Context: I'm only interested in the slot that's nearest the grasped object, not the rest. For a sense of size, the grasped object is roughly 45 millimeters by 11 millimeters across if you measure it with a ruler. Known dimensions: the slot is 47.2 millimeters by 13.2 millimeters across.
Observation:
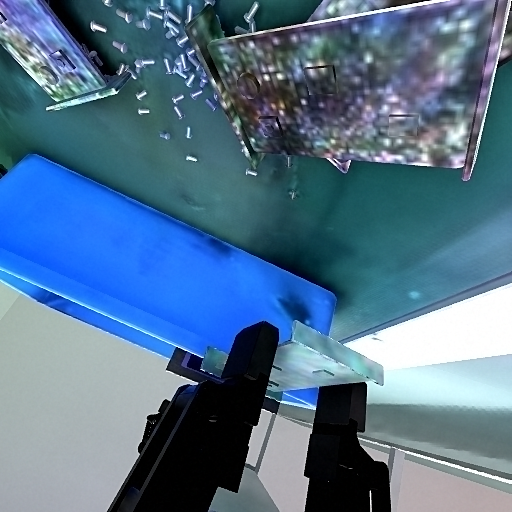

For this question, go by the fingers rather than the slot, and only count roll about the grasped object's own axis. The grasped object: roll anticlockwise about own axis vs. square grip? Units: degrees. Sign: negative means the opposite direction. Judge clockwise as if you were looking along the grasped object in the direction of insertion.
+3

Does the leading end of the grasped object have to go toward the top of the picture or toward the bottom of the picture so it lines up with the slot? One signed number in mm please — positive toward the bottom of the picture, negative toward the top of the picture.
-3.3

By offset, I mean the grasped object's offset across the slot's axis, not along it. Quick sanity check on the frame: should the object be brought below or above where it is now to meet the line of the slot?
Above

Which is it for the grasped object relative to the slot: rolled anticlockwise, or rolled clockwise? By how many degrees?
Anticlockwise, 2°

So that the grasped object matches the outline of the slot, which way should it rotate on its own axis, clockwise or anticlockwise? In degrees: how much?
Clockwise, 2°

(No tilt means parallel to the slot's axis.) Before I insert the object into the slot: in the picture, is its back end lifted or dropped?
Lifted

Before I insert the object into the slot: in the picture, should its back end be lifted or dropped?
Dropped

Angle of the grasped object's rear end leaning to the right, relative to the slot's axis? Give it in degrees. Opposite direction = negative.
+18
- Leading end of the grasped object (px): (244, 374)
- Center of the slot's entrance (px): (226, 370)
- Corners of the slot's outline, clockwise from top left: (195, 345), (265, 373), (258, 395), (186, 366)
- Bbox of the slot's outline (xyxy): [186, 345, 265, 395]
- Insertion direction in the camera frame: [-0.24, 0.36, 0.90]
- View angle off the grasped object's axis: 31°

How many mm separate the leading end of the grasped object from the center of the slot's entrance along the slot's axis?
Unclear when looking along the axis: about 44 to 65 mm. A side view would help.
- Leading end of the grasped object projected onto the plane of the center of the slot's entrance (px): (228, 375)
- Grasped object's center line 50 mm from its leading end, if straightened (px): (275, 372)
